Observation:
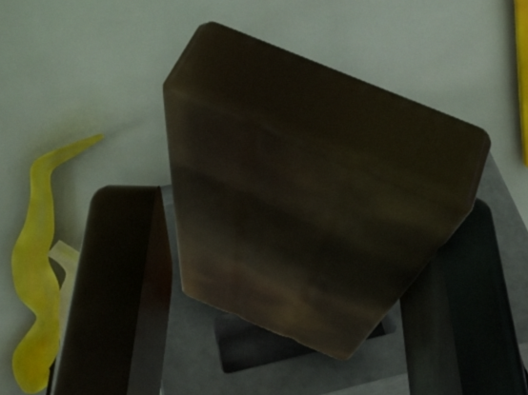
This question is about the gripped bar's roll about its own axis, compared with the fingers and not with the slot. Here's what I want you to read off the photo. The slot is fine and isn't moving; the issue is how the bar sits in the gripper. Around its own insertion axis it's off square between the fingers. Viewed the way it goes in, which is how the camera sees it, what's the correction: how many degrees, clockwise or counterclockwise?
21 degrees counterclockwise
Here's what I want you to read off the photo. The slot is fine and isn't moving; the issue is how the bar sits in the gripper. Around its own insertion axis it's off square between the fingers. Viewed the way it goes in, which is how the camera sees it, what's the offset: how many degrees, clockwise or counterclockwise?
21 degrees clockwise
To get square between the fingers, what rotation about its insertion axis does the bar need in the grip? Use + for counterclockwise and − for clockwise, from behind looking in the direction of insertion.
21°
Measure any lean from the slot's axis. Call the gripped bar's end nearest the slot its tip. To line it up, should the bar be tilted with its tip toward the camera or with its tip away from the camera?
Tilt it 5° with its tip toward the camera.
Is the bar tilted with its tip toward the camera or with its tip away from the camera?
It's tilted 5° with its tip away from the camera.
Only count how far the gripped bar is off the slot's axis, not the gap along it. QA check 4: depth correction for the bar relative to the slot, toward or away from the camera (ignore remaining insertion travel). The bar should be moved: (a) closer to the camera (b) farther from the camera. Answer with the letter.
a
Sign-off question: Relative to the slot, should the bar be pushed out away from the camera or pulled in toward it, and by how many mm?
In toward the camera, 1.4 mm
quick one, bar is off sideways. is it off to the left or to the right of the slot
to the left
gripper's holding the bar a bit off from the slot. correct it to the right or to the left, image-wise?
to the right
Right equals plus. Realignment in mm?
5.8 mm
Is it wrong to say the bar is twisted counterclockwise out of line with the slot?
Yes
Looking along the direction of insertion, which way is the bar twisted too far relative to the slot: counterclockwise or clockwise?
clockwise
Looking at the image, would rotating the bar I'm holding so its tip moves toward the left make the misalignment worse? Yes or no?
Yes
